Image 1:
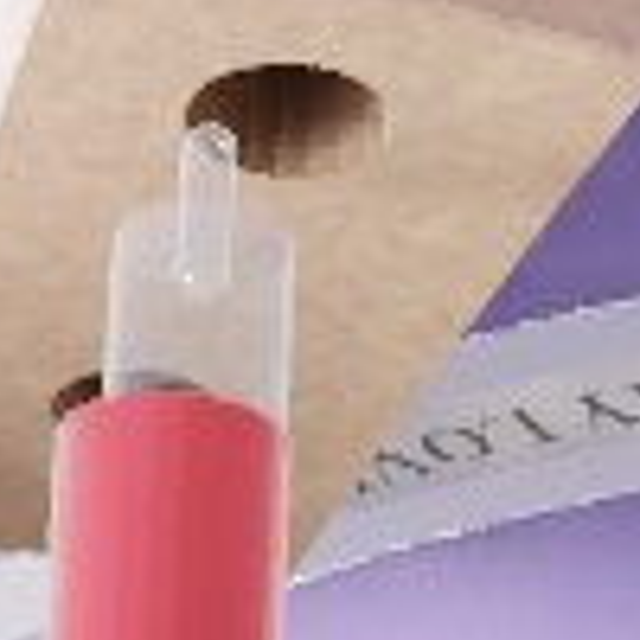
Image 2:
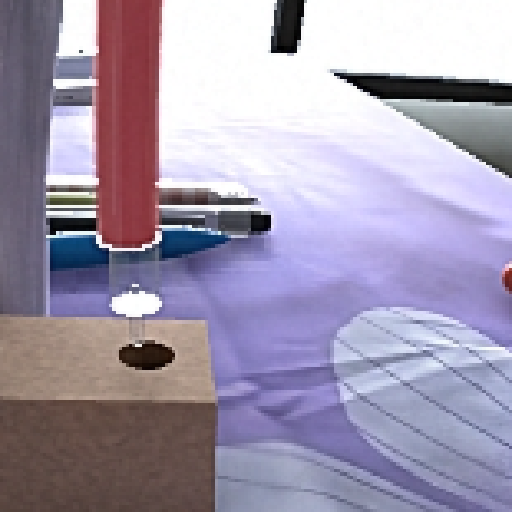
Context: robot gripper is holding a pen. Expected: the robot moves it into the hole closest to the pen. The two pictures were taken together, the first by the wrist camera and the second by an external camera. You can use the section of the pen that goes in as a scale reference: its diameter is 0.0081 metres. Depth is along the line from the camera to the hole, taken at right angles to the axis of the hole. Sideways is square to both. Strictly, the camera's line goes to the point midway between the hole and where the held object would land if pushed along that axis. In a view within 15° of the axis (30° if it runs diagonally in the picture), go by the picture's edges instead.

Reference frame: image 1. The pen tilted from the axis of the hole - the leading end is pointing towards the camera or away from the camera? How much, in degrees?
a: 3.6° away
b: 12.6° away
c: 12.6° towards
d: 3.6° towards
d

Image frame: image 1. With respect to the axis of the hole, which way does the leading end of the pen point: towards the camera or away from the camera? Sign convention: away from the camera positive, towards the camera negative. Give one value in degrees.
-3.6

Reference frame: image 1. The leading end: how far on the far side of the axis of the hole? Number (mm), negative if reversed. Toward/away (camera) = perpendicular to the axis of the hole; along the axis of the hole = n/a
0.6
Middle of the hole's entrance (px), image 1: [289, 122]
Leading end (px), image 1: [211, 127]
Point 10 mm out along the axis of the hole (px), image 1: [283, 272]
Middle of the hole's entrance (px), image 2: [146, 355]
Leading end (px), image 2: [138, 344]
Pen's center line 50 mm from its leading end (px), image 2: [133, 41]
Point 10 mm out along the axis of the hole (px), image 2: [147, 299]
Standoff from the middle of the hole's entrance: 0.1 mm
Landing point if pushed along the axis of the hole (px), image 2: [138, 345]
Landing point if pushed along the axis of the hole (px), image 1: [211, 125]

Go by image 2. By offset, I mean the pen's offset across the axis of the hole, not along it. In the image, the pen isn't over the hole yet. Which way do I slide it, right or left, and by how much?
Right, 1.4 mm
